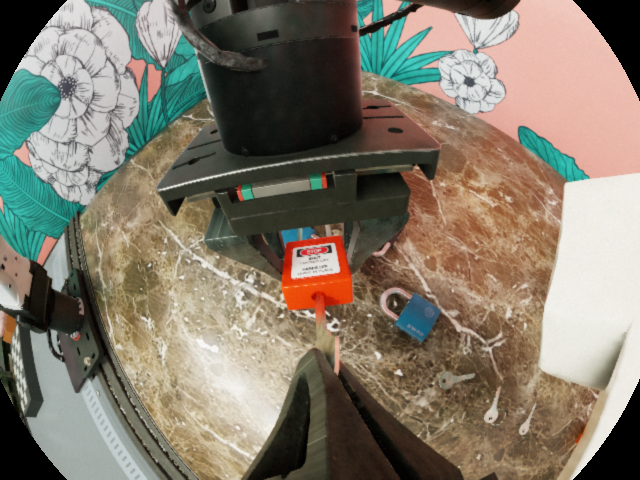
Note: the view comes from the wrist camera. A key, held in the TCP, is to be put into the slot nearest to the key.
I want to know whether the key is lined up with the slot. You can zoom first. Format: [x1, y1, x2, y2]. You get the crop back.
[230, 260, 330, 360]
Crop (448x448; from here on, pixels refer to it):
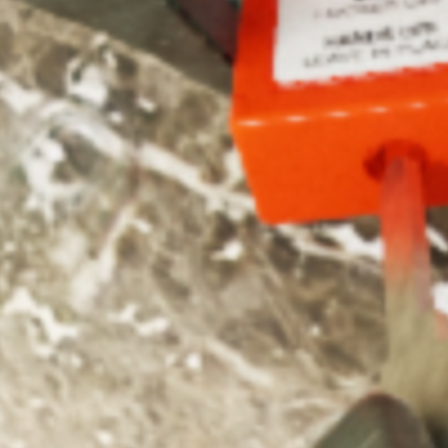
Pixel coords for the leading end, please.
(397, 165)
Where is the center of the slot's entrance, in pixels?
(396, 162)
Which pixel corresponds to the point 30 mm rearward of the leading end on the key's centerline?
(413, 348)
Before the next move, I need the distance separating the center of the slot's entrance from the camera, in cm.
13.6 cm
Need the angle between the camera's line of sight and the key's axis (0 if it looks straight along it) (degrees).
40 degrees
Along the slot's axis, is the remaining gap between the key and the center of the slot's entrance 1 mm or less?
Yes
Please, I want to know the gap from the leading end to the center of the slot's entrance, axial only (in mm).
1 mm
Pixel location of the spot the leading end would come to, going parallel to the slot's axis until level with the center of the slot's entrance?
(397, 161)
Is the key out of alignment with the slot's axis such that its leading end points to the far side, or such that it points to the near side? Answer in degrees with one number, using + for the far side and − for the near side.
6
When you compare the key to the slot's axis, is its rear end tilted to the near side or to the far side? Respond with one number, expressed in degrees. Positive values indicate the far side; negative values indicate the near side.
-6
